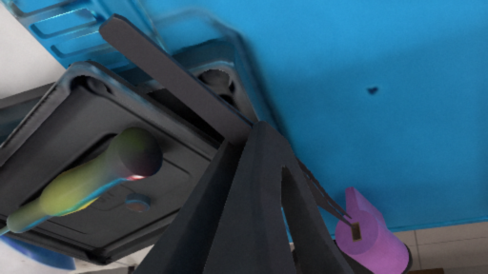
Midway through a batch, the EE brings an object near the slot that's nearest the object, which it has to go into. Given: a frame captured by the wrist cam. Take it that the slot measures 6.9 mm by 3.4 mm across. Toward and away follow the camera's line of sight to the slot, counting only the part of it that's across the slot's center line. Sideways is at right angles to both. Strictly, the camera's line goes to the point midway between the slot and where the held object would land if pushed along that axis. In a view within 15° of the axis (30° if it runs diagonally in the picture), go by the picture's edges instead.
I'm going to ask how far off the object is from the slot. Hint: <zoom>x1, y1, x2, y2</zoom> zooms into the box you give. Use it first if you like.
<zoom>310, 170, 410, 270</zoom>
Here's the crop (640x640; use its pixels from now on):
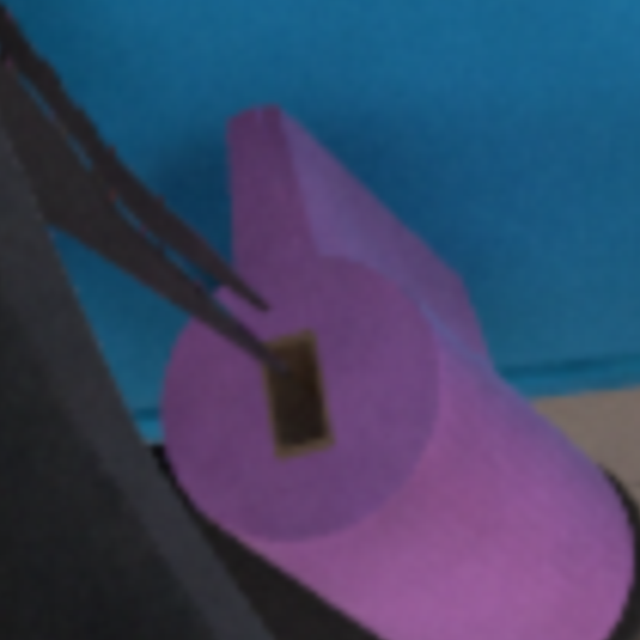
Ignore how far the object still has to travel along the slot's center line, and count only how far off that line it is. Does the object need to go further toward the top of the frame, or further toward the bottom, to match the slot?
Further toward the bottom
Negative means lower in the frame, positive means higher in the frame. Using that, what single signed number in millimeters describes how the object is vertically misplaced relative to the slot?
+1.9 mm
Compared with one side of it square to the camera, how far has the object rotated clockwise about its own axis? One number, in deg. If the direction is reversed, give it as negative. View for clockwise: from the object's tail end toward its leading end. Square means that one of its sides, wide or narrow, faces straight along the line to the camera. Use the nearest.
+32
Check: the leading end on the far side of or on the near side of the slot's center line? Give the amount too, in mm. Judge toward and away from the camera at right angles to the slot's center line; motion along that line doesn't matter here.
1.9 mm to the far side
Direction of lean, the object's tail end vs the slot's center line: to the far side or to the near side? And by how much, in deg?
1° to the near side
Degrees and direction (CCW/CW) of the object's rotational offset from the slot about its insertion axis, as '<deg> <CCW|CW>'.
7 CCW
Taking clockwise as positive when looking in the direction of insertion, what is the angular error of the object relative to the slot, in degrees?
-7°
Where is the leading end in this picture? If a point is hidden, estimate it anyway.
(277, 341)
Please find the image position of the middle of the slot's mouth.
(295, 394)
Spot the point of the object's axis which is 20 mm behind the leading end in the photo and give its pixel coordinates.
(133, 227)
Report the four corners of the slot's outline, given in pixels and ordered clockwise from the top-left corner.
(263, 352), (311, 339), (328, 437), (279, 449)
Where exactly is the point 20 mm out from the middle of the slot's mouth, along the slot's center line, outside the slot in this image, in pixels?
(150, 278)
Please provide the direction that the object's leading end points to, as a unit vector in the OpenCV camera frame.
[0.61, 0.49, 0.62]
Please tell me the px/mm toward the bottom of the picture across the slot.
15.2
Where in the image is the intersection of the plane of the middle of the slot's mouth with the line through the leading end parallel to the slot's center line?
(293, 354)
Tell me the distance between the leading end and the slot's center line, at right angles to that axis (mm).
2.7
